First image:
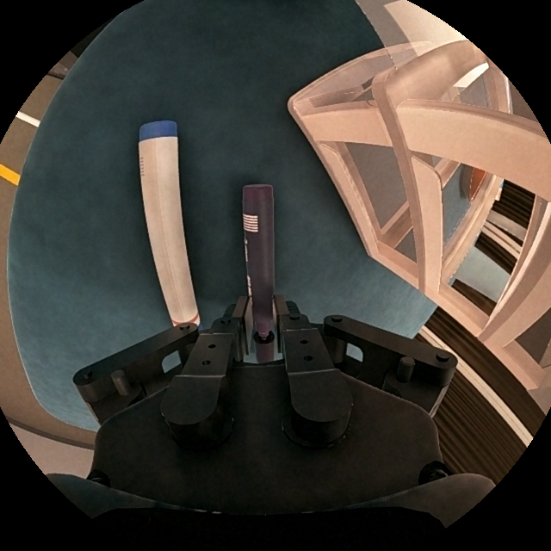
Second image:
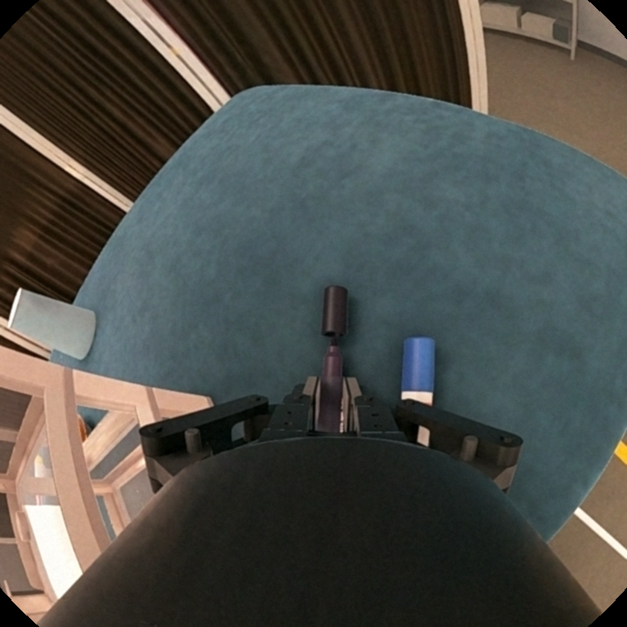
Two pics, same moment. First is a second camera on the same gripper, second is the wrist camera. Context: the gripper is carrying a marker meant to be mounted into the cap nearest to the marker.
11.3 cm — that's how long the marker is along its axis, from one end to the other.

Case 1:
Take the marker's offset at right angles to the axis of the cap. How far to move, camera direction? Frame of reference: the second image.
5.5 mm away from the camera.

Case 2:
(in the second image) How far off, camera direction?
5.5 mm too close to the camera.

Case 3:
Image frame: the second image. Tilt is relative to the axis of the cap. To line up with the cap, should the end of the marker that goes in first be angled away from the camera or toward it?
away
